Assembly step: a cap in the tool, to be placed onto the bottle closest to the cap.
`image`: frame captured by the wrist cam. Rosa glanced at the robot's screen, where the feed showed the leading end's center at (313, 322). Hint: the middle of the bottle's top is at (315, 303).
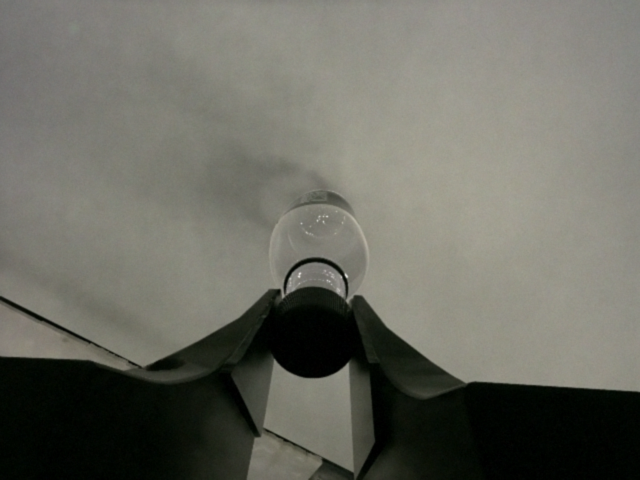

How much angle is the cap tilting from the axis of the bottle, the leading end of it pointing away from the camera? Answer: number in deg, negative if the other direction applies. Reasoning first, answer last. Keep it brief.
If it were straight, the cap would be seen about 30° from end-on
It's seen about 32° from end-on
Its back end leans 32 - 30 = 2° away from the camera, so its leading end points towards the camera
So: -2
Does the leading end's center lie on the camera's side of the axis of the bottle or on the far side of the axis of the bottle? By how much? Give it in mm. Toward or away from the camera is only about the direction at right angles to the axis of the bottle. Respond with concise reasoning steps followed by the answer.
Leading end at (313, 322), bottle at (315, 303)
Gap along the axis ≈ 22.6 mm
Pushed straight on, it lands at (315, 295)
Its miss has a component of 8.1 px towards the camera
Scale that way ≈ 2.08 px/mm
Offset = 8.1 / 2.08 = 3.9 mm
So: 3.9 mm to the camera's side
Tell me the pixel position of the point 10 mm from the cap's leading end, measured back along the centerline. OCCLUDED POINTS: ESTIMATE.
(312, 337)
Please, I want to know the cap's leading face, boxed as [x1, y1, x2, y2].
[273, 286, 353, 355]
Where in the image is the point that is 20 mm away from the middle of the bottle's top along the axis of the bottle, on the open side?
(313, 327)
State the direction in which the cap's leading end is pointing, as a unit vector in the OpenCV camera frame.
[0.03, -0.34, 0.94]
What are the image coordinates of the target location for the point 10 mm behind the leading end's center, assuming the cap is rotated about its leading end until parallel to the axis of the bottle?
(312, 337)
